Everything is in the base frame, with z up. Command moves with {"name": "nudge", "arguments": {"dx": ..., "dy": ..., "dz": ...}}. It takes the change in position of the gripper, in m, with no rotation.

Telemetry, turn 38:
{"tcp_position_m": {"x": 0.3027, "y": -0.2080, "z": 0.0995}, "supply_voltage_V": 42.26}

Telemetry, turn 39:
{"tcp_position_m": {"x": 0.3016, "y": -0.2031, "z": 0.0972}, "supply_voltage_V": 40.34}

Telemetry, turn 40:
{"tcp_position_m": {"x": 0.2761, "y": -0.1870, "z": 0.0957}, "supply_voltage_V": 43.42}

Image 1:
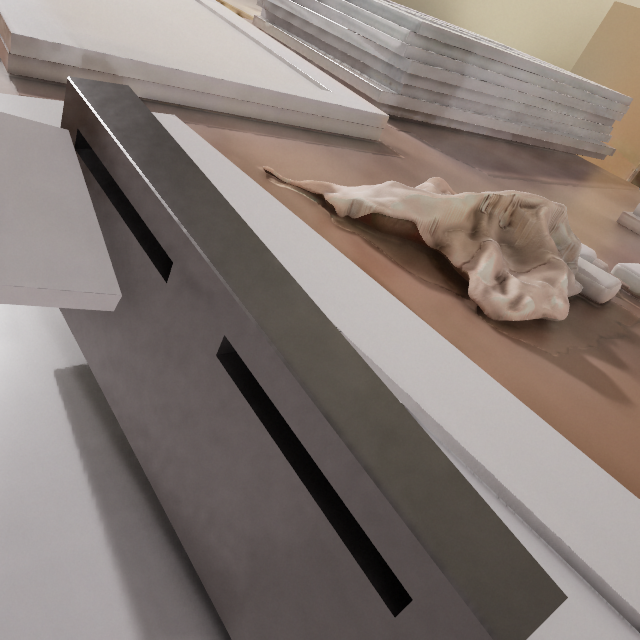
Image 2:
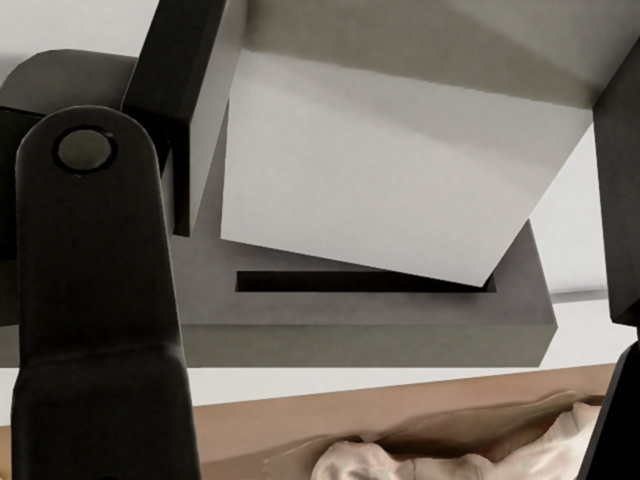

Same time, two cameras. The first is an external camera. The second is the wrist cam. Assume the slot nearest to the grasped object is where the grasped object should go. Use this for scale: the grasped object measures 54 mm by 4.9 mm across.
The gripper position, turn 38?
{"x": 0.3027, "y": -0.2080, "z": 0.0995}
